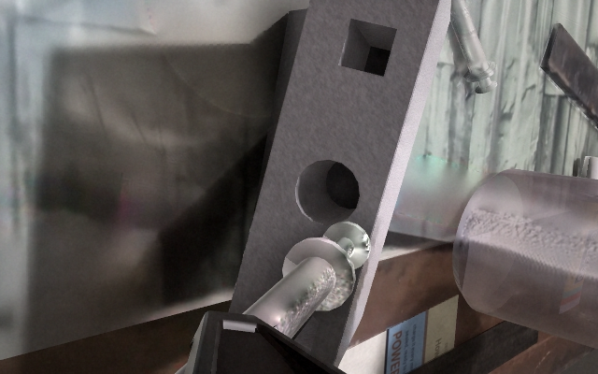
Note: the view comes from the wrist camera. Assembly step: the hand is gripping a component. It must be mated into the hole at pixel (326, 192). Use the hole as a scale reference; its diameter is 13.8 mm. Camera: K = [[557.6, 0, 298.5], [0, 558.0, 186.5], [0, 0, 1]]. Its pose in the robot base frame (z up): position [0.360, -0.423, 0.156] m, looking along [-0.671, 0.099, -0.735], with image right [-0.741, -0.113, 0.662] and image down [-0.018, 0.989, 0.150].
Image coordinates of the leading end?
(346, 244)

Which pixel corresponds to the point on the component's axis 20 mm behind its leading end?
(314, 278)

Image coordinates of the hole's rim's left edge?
(294, 192)

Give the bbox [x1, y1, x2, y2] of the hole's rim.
[294, 159, 359, 225]

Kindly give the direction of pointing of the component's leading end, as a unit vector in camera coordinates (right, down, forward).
[0.35, -0.19, 0.92]

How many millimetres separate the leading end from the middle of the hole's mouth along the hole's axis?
Can't tell exactly from nearly end-on: probably 0 to 11 mm. A side view would settle it.

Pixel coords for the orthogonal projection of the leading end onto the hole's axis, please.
(321, 194)

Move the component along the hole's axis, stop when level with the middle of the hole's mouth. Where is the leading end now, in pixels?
(350, 240)

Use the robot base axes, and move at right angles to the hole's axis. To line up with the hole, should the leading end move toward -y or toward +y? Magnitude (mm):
9 mm -y

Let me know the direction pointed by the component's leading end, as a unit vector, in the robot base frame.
[-0.87, -0.13, -0.47]

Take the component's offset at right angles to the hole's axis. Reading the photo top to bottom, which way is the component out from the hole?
Toward the bottom

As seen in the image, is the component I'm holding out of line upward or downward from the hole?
downward

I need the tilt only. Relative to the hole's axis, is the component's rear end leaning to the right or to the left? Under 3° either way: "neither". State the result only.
Left

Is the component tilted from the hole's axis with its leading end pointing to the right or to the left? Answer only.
Right

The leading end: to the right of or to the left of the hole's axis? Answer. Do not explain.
Right

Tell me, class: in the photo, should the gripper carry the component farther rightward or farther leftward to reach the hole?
It should carry it farther leftward.

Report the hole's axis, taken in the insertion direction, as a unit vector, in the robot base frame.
[-0.83, 0.00, -0.55]

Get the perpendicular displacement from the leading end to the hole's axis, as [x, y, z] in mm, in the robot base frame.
[3.5, -9.5, -5.3]

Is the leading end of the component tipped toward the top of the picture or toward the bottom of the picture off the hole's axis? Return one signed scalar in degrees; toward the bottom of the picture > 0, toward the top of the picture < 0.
-7

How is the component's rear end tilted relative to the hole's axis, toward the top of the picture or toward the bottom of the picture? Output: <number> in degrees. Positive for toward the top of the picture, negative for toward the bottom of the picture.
-7
